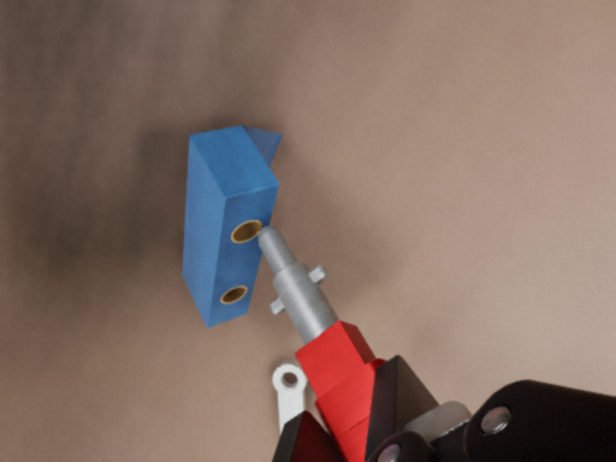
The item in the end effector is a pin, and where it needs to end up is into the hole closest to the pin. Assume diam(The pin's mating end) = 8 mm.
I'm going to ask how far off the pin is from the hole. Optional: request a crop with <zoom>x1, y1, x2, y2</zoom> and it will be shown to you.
<zoom>190, 180, 320, 310</zoom>
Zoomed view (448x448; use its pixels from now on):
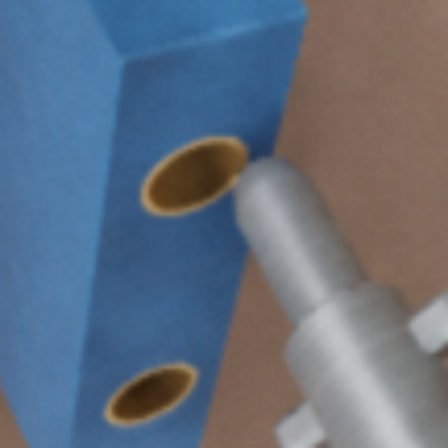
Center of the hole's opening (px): (195, 176)
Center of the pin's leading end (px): (260, 174)
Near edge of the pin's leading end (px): (251, 157)
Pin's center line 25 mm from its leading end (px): (380, 389)
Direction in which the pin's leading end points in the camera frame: [-0.45, -0.73, 0.51]
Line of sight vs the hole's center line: 58°
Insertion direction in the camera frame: [-0.48, -0.74, 0.47]
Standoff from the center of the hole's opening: 3.1 mm
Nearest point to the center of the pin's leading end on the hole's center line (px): (209, 201)
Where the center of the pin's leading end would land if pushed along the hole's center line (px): (245, 150)
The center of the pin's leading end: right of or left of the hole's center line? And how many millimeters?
Right, 5.3 mm
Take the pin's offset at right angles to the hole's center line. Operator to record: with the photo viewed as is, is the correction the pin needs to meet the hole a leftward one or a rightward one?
Leftward
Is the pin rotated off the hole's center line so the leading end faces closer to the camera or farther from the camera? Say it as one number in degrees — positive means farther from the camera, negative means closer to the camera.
2
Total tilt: 2°
